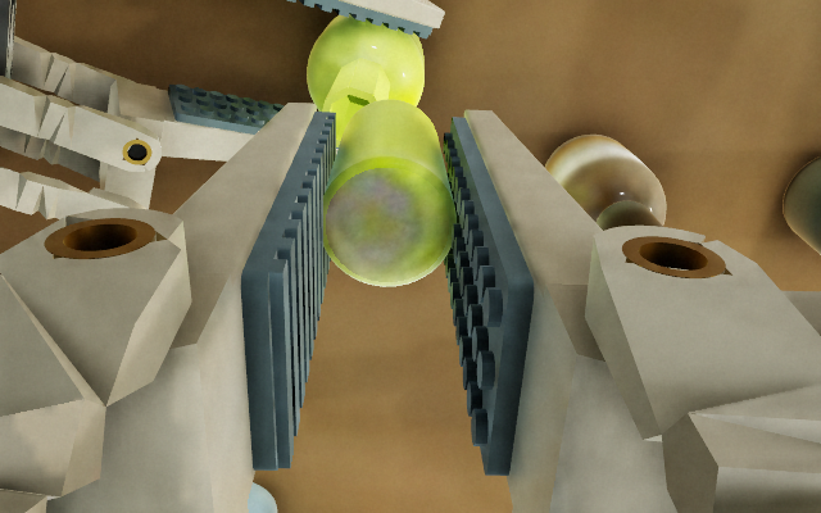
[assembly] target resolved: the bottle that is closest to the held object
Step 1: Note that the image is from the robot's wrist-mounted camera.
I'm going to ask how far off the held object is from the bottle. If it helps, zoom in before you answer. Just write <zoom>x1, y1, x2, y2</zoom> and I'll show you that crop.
<zoom>260, 10, 510, 260</zoom>
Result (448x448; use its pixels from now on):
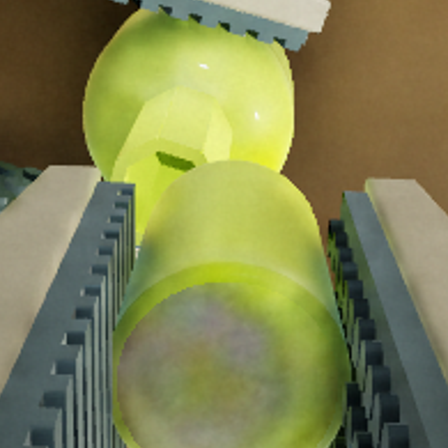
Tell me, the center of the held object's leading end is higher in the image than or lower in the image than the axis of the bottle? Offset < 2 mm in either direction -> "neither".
neither
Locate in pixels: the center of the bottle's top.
[164, 197]
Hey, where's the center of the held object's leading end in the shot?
[232, 244]
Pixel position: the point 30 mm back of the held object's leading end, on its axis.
[228, 354]
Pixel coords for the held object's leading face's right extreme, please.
[319, 244]
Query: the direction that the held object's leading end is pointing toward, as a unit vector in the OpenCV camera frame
[-0.02, -0.42, 0.91]
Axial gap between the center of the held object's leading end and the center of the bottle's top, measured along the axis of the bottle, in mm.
Unclear from nearly end-on: roughly 9 to 24 mm. A look from the side would settle it.
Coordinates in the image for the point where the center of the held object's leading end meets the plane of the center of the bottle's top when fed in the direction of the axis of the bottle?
[236, 201]
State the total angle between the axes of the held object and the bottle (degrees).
1°
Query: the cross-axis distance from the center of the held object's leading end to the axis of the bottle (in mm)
7.8 mm
